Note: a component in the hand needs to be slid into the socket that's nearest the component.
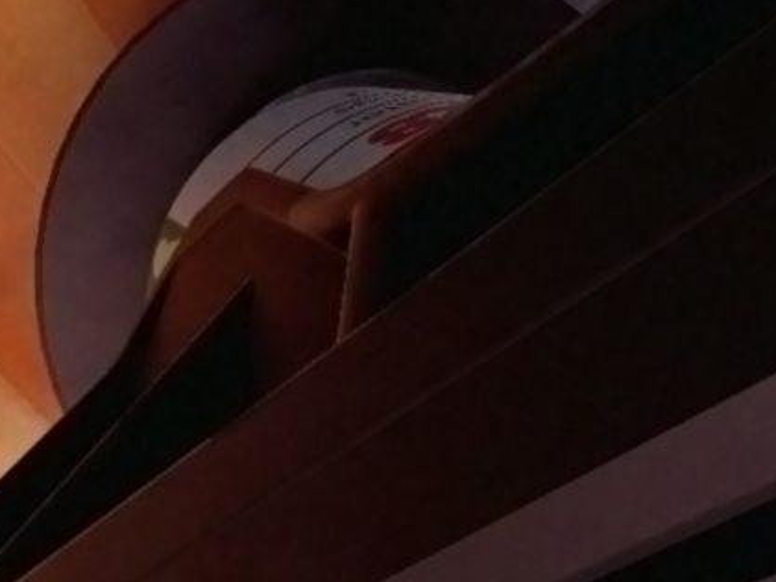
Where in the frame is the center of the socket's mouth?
(391, 285)
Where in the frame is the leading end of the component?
(361, 302)
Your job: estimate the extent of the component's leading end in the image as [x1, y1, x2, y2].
[145, 86, 543, 502]
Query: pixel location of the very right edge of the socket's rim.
(592, 281)
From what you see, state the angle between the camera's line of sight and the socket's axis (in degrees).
11
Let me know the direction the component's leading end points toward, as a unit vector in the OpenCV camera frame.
[-0.45, -0.21, 0.87]
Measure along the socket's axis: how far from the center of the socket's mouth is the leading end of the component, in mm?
Can't tell exactly when looking along the axis: probably 0 to 15 mm. A look from the side would settle it.
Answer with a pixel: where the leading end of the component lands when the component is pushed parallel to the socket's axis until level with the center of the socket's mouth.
(351, 297)
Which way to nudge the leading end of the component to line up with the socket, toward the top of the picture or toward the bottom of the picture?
Up
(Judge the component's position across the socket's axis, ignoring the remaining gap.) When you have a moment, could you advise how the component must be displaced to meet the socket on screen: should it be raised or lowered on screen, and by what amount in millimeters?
Raised, 1.8 mm
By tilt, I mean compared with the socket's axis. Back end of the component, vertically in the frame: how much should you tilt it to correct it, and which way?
7°, up
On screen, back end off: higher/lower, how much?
Lower, 7°
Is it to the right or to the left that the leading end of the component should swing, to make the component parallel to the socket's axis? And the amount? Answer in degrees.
13° right
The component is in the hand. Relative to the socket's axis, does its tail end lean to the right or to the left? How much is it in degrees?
13° right
